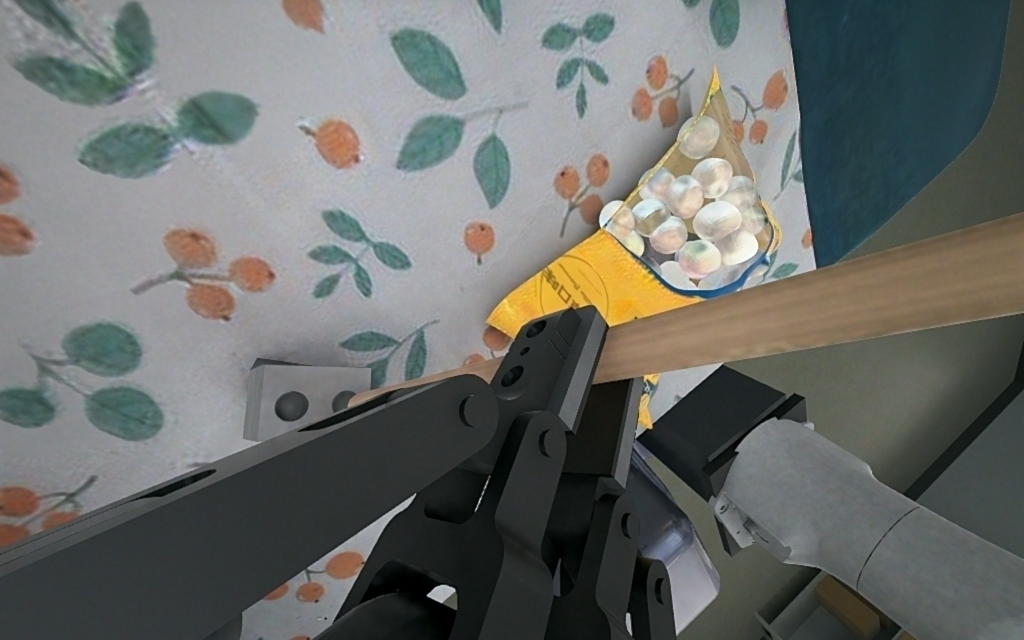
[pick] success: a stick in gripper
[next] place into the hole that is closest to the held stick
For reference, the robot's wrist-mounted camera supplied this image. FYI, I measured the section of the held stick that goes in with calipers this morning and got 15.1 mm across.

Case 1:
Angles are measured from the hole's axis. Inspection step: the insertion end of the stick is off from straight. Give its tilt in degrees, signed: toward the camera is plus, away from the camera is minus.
2°
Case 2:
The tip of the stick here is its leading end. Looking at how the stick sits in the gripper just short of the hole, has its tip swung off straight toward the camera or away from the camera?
Its tip has swung 2° toward the camera.
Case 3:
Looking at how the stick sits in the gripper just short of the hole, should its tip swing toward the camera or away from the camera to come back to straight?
Its tip should swing 2° away from the camera.
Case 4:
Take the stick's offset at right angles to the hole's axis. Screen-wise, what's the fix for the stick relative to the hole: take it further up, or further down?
Take it further up on the screen.
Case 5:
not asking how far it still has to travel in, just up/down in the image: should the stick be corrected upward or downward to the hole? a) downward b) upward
b
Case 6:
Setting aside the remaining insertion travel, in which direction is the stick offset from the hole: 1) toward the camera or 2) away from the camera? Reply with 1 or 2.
2
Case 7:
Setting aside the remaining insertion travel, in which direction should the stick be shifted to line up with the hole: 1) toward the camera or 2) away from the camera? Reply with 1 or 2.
1
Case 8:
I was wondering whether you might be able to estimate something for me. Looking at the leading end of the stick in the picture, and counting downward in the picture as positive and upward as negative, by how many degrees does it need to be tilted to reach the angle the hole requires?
-4°
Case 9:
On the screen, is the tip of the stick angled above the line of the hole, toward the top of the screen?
No
